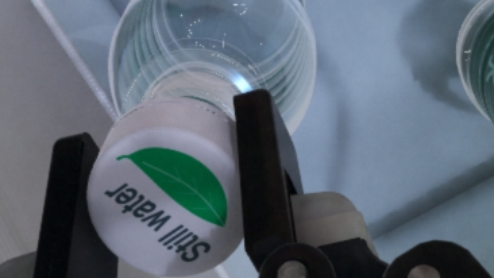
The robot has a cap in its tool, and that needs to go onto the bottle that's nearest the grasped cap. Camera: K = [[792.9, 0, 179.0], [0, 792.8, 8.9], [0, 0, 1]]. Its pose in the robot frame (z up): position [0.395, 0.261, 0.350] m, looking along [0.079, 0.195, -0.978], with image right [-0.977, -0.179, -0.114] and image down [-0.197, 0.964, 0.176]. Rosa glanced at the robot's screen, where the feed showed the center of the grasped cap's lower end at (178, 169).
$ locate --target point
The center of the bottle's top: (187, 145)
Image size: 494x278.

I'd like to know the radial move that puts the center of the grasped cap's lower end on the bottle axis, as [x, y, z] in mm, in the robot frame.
[-0.7, -3.9, 0.0]
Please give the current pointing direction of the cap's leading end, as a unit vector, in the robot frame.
[-0.01, -0.09, -1.00]
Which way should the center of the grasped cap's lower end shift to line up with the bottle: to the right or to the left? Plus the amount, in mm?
Right, 0.3 mm
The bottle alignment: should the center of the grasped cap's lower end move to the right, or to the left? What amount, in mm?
Right, 0.3 mm
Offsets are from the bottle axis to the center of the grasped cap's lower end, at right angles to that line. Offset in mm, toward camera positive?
-3.9 mm
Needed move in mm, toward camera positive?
3.9 mm
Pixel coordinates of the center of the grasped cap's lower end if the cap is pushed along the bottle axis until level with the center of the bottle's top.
(180, 162)
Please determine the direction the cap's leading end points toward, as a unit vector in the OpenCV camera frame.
[0.14, -0.26, 0.96]
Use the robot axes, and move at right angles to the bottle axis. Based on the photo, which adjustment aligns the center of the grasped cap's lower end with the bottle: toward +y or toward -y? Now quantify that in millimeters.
-y, 3.9 mm
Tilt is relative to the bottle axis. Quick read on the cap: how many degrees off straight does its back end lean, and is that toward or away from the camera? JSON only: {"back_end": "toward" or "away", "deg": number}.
{"back_end": "away", "deg": 5}
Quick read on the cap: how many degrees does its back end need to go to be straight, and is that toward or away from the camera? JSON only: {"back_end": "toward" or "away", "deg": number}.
{"back_end": "toward", "deg": 5}
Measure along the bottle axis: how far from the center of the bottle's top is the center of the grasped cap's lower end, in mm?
4.4 mm
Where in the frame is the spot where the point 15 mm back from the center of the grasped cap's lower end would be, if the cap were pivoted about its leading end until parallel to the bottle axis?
(169, 199)
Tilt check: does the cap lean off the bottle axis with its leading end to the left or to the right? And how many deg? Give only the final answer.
0°
